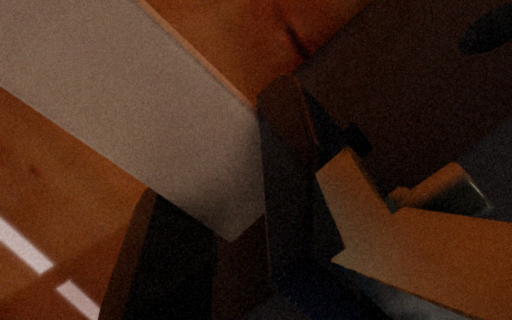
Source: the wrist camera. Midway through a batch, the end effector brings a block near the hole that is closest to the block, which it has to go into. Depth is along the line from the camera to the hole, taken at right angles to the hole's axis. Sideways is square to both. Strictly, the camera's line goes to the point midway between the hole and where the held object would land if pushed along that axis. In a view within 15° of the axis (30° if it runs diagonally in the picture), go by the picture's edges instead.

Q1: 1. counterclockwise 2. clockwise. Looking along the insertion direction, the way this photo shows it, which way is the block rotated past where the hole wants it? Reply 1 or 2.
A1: 1

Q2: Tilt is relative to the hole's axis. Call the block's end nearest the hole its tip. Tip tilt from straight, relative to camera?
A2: 9° away from the camera.

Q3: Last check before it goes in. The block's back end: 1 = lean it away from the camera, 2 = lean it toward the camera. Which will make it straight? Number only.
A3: 1

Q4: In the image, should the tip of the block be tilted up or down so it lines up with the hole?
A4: down

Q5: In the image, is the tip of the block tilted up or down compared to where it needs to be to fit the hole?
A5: up

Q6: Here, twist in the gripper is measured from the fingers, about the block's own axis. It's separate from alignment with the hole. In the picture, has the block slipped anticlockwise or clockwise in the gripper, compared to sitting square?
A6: anticlockwise

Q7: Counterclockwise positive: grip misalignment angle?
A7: +6°

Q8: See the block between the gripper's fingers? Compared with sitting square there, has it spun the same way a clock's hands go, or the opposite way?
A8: It has spun the opposite way to a clock's hands, by 6°.

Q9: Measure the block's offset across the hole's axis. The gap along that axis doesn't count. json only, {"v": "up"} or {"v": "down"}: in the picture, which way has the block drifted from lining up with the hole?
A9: {"v": "down"}
